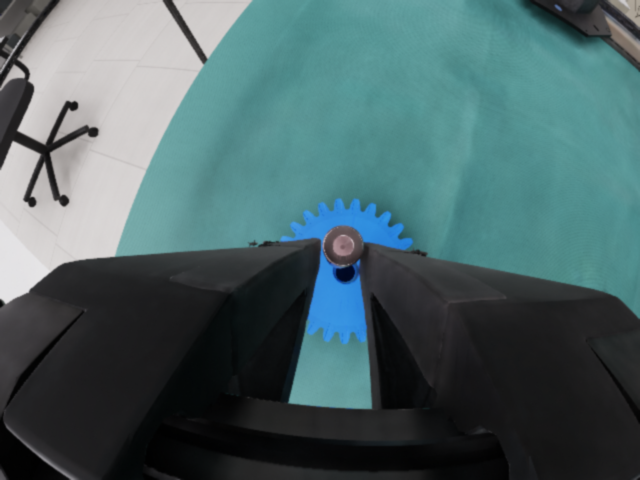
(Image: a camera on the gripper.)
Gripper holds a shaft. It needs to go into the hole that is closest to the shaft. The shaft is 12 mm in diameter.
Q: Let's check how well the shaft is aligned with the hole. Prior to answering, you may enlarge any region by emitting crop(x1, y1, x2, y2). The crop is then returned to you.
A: crop(290, 220, 390, 320)
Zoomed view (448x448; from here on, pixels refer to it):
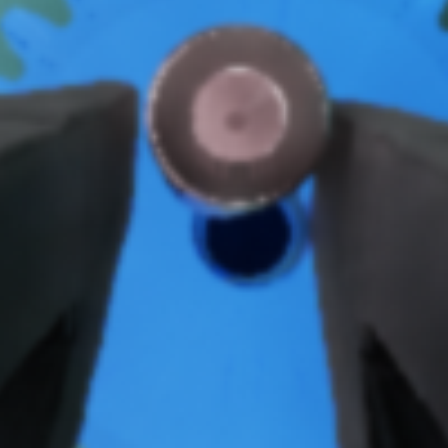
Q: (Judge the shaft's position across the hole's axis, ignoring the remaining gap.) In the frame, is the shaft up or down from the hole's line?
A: It's up from the line in the frame.
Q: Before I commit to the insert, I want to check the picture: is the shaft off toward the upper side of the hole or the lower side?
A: It's off toward the upper side in the picture.
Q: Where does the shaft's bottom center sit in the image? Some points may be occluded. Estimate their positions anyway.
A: (221, 157)
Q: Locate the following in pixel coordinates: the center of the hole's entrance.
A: (252, 226)
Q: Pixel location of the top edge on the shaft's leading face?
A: (220, 98)
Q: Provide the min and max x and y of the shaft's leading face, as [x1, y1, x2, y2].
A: [161, 98, 279, 216]
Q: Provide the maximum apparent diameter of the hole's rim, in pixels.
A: 112 px
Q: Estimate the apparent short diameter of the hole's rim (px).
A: 110 px
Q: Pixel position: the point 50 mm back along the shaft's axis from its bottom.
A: (238, 115)
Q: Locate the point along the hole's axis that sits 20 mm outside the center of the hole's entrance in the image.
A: (256, 222)
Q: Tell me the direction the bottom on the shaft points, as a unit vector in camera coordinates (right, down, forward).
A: [0.04, 0.10, 0.99]
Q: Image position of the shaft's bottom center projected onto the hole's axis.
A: (257, 220)
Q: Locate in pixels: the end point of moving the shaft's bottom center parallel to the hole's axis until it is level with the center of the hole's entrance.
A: (222, 174)
